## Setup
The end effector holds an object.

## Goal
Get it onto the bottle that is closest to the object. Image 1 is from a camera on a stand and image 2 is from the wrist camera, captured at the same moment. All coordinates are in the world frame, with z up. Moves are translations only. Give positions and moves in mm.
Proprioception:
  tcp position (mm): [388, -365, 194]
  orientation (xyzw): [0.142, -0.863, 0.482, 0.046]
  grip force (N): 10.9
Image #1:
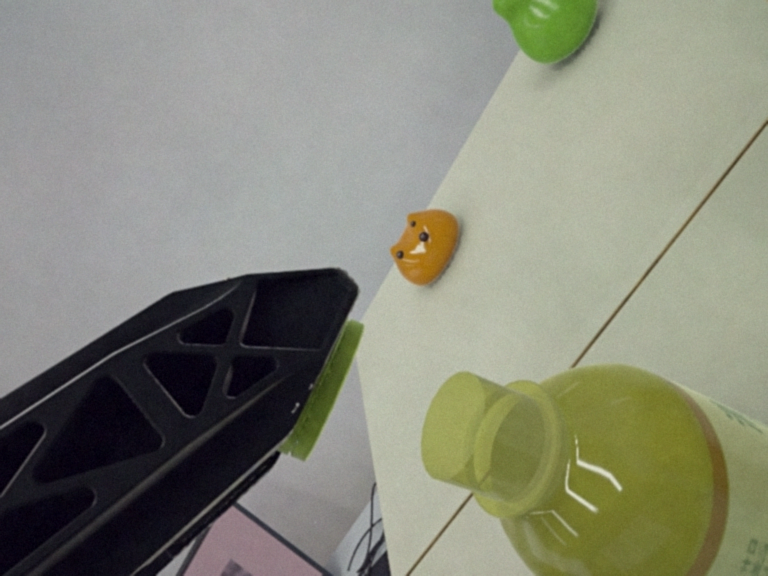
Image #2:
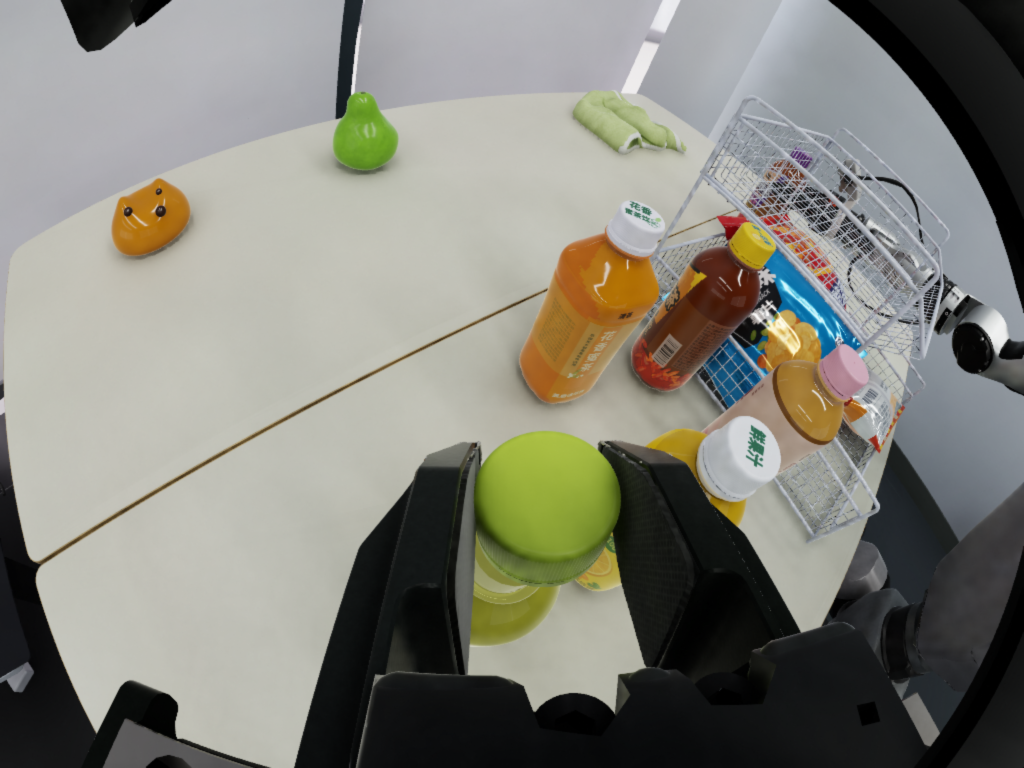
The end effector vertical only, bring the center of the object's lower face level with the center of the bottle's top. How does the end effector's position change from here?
[0, 0, -27]
